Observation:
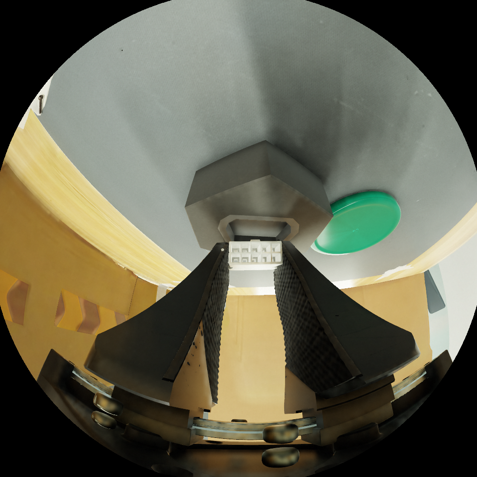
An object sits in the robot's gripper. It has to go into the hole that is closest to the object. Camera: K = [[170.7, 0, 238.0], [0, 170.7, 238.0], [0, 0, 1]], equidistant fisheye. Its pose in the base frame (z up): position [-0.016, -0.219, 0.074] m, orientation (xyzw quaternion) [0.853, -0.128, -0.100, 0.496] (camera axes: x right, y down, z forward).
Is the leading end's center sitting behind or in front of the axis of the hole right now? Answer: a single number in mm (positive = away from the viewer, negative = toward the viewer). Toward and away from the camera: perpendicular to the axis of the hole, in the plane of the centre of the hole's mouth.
-5.9
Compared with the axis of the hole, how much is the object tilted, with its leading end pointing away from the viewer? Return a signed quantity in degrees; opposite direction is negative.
-15
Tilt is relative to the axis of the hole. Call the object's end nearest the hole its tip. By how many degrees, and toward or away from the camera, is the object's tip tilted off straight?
15 degrees, toward the camera.
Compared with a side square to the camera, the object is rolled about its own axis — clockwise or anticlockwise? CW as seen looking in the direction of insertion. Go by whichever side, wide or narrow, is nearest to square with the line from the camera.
Clockwise
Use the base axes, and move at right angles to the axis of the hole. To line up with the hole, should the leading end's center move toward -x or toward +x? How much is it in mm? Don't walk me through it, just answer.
1.1 mm +x
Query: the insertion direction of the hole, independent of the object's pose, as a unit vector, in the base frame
[0.00, 0.00, -1.00]
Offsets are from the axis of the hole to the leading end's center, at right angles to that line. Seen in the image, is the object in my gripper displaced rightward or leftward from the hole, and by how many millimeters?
Leftward, 2.6 mm
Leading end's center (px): (253, 244)
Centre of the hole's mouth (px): (258, 234)
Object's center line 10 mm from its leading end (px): (253, 265)
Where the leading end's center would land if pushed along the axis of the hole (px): (253, 228)
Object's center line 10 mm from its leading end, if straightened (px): (252, 263)
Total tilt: 16°
